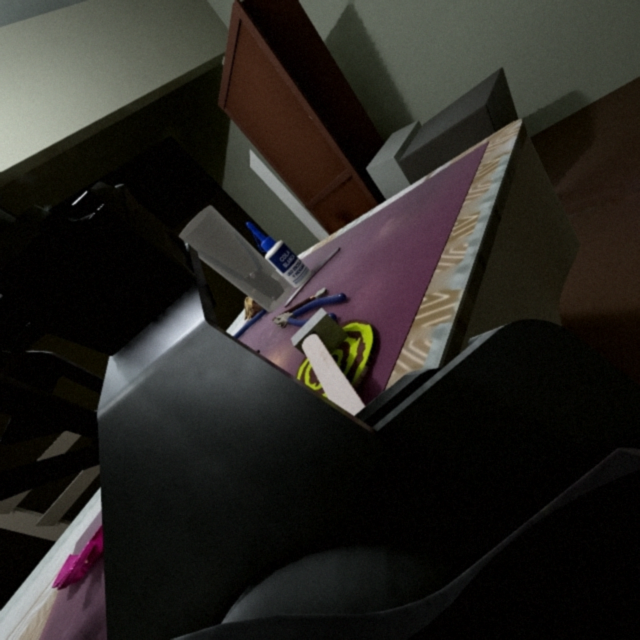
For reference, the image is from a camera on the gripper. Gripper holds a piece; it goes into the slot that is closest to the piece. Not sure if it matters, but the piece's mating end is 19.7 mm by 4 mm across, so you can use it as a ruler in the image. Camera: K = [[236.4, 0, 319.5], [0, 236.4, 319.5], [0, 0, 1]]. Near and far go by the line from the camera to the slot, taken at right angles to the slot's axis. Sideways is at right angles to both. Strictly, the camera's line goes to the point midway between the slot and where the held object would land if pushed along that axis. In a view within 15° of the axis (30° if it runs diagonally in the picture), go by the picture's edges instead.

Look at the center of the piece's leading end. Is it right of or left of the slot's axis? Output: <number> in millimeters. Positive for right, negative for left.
-0.2
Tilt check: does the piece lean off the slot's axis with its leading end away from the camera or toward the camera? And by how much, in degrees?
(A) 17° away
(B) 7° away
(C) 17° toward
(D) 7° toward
D
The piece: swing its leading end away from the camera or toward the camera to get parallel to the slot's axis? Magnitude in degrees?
away, 7°
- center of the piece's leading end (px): (308,338)
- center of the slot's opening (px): (308,339)
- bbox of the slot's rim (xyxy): [300, 330, 317, 347]
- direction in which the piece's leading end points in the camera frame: [-0.32, -0.41, 0.86]
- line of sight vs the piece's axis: 33°
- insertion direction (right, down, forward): [-0.26, -0.31, 0.91]
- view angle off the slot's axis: 26°
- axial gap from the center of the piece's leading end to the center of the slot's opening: 2.3 mm
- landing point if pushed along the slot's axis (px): (307,337)
